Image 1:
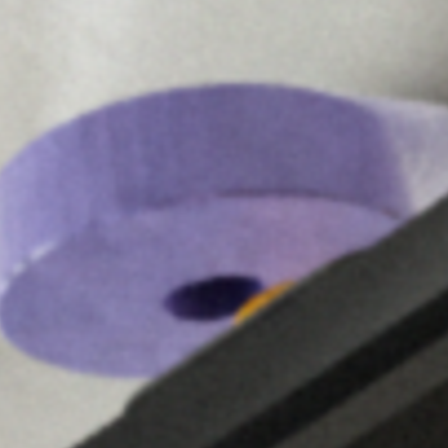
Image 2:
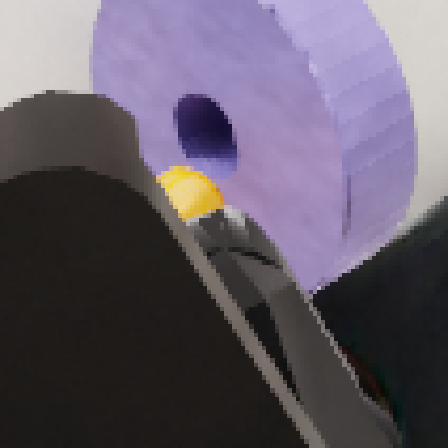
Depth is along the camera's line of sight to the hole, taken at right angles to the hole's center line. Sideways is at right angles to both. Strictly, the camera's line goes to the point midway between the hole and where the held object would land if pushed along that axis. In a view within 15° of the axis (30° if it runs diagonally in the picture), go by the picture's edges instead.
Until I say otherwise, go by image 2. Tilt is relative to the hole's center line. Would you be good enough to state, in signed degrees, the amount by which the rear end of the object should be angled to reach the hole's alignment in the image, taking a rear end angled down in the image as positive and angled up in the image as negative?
-13°
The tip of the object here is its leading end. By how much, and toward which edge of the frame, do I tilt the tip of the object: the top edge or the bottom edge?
13° toward the bottom edge
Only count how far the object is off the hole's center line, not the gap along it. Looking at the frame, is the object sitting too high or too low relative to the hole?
Too low
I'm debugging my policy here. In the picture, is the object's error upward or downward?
Downward
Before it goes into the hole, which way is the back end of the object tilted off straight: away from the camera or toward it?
The back end is tilted 10° away from the camera.
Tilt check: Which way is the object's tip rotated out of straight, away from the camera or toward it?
The tip is rotated 10° toward the camera.
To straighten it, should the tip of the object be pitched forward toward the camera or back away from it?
The tip should be pitched back away from the camera.
